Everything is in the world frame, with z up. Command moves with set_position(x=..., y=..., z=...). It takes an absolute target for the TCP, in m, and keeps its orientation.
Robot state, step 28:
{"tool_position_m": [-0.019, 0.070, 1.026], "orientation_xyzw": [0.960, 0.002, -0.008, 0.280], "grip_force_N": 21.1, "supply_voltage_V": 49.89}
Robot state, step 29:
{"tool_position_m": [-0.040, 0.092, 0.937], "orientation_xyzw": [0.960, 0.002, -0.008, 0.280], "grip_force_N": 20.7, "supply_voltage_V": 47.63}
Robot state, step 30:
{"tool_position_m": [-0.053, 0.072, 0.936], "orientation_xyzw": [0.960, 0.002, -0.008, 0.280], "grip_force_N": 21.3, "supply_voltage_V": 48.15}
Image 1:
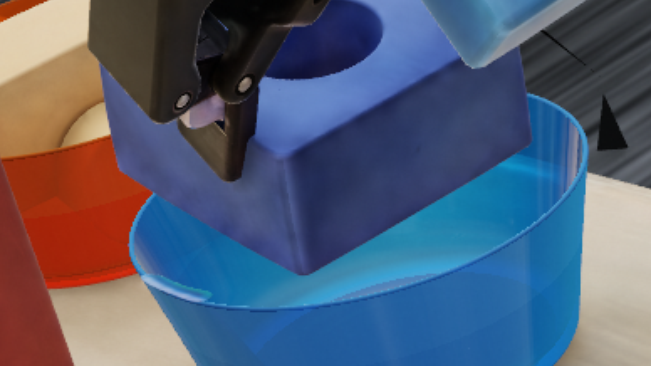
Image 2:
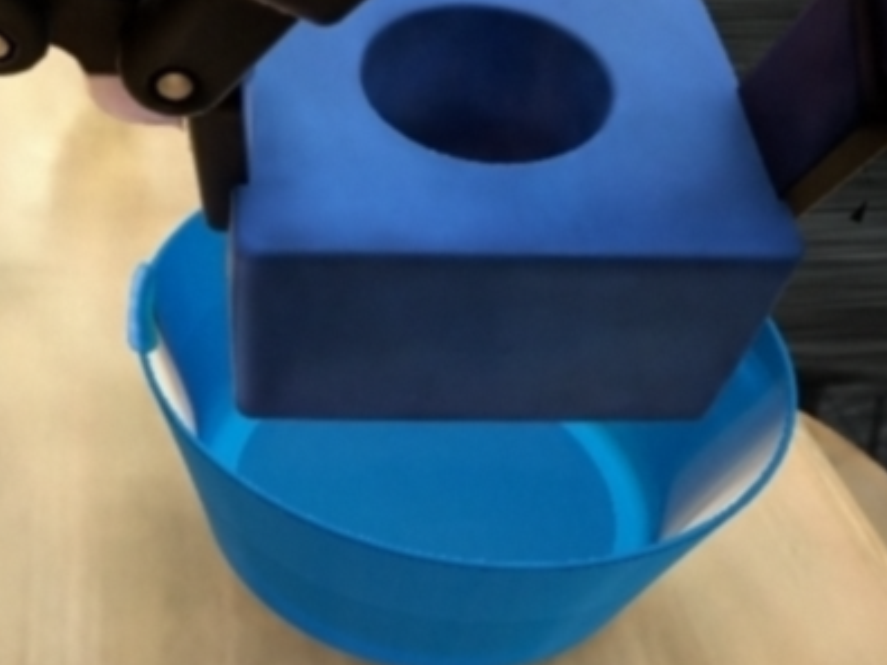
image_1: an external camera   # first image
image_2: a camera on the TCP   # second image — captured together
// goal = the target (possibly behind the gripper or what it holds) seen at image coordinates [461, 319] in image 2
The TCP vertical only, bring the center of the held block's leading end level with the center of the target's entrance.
set_position(x=-0.053, y=0.072, z=0.924)
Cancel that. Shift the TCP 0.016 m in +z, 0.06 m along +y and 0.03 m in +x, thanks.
set_position(x=-0.023, y=0.132, z=0.952)
